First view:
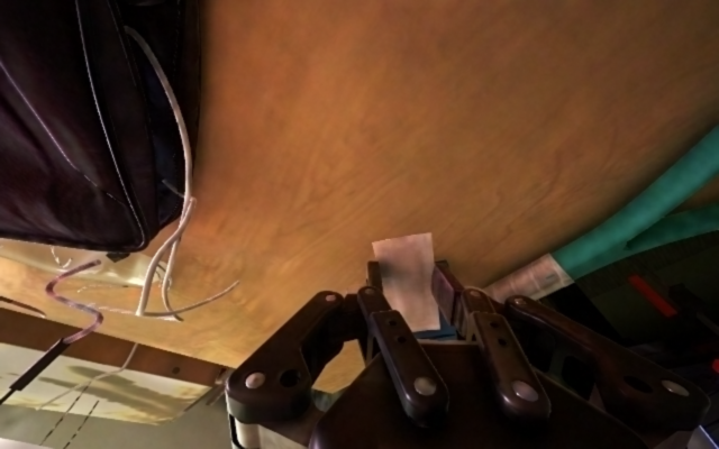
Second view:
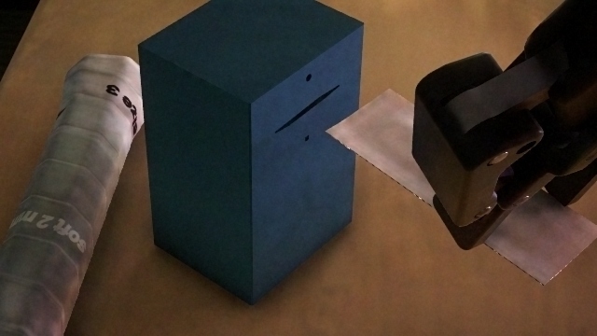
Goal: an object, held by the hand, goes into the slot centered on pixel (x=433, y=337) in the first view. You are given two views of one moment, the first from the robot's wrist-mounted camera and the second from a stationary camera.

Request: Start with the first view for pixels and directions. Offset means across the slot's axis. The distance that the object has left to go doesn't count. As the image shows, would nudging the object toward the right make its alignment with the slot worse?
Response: No
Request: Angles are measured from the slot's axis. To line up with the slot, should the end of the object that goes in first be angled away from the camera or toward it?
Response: away
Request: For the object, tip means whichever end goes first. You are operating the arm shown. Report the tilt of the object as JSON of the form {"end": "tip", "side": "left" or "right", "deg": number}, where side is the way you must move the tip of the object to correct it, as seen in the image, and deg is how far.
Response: {"end": "tip", "side": "right", "deg": 4}
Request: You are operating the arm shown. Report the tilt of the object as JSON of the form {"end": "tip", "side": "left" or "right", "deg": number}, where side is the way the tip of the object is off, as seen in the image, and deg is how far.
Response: {"end": "tip", "side": "left", "deg": 4}
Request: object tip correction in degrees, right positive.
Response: 4
